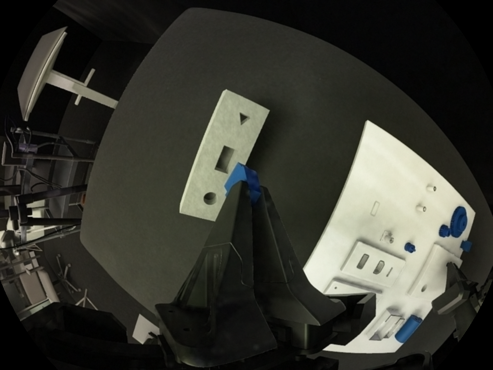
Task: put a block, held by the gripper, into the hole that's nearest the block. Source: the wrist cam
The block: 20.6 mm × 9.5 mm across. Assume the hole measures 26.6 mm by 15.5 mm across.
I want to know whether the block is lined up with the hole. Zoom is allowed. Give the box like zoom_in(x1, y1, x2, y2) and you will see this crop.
zoom_in(160, 80, 280, 200)
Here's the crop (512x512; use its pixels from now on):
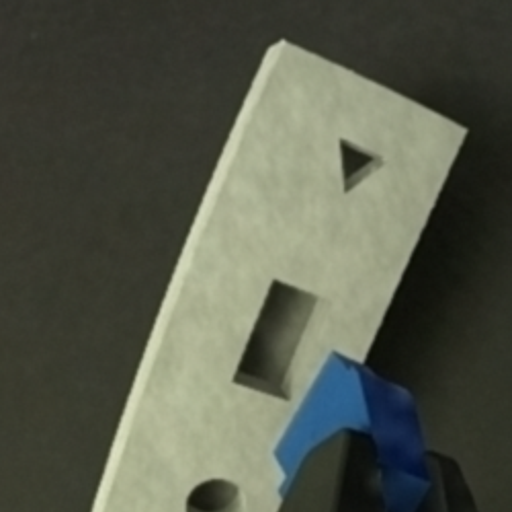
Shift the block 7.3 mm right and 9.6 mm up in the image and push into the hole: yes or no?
No. That move goes the wrong way. Swing the block's back end 5° left and 7° up in the image, pivoting on its leading end. Roll it 6° counterclockwise, as seen from its back end. Move the block 7.3 mm right and 9.6 mm down in the image. Then guide it straight in.
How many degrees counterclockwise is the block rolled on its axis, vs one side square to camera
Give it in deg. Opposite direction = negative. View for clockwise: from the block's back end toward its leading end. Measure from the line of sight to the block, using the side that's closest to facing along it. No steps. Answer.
+28
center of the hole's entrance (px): (281,341)
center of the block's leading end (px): (319,410)
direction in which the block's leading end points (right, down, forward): [-0.37, -0.49, 0.79]
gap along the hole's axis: 71.0 mm
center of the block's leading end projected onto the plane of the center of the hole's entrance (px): (249,304)
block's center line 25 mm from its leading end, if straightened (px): (368,482)
